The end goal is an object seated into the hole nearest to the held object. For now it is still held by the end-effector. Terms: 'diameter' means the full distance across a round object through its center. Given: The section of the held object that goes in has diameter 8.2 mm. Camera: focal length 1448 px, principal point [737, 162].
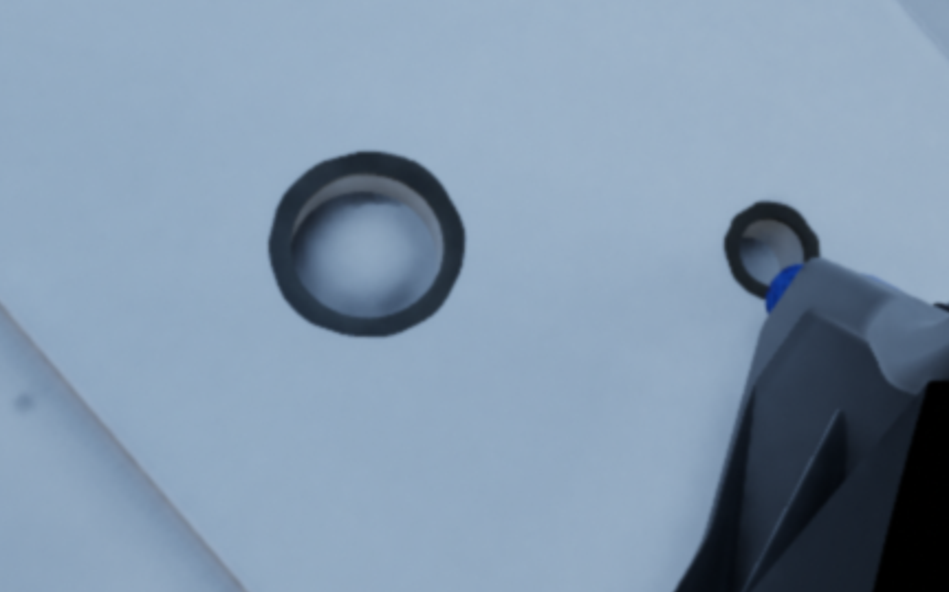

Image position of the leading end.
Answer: [798, 298]

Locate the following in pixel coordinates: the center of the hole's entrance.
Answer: [773, 251]

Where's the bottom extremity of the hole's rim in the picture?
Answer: [773, 286]

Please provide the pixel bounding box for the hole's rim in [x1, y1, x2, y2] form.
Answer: [739, 217, 805, 285]

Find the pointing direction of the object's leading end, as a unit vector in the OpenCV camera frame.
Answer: [-0.22, -0.09, 0.97]

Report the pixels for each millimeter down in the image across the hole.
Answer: 7.7

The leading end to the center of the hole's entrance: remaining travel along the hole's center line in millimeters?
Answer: 13.0 mm

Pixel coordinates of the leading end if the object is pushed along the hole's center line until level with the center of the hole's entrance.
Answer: [762, 320]

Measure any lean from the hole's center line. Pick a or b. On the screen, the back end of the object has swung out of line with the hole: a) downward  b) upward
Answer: a

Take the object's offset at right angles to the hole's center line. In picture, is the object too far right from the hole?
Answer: No

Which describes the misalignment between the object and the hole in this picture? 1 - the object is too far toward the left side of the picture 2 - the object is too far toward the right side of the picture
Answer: 1

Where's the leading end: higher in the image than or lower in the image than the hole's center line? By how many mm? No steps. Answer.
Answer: 8.8 mm lower

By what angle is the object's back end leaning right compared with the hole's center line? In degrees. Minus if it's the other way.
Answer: -3.8
